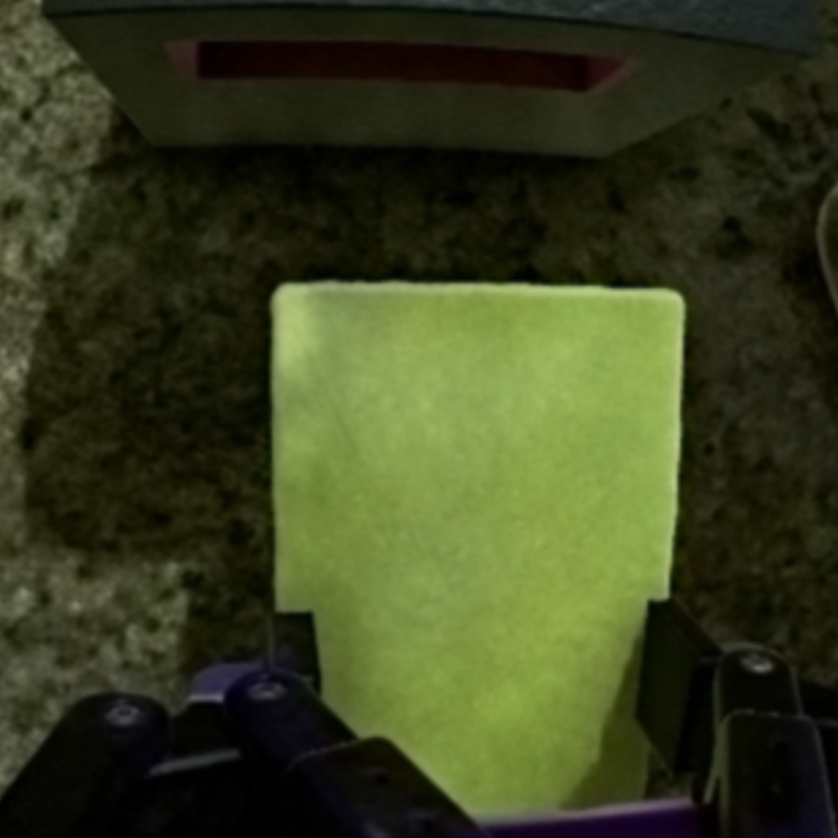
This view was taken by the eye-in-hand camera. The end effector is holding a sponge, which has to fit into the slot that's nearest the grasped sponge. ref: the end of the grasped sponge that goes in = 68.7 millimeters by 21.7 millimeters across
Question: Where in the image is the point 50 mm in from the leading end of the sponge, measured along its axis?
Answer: [470, 573]
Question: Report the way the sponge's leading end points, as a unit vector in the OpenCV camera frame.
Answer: [-0.01, -0.98, -0.18]
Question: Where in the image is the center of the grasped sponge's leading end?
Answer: [476, 283]
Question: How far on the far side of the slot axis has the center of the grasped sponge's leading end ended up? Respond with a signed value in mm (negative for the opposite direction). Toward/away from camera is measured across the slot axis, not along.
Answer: 4
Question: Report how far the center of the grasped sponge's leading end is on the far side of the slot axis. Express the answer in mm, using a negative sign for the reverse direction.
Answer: 4
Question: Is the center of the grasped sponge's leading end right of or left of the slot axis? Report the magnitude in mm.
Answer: right, 12 mm
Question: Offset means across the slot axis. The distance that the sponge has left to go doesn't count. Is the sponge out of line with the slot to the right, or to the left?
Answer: right
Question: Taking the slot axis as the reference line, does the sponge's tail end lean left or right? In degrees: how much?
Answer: right, 1 degree
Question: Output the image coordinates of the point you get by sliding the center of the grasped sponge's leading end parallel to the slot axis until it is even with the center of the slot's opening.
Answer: [474, 69]
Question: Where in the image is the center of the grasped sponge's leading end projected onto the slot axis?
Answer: [404, 281]
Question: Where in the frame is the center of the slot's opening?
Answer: [404, 62]
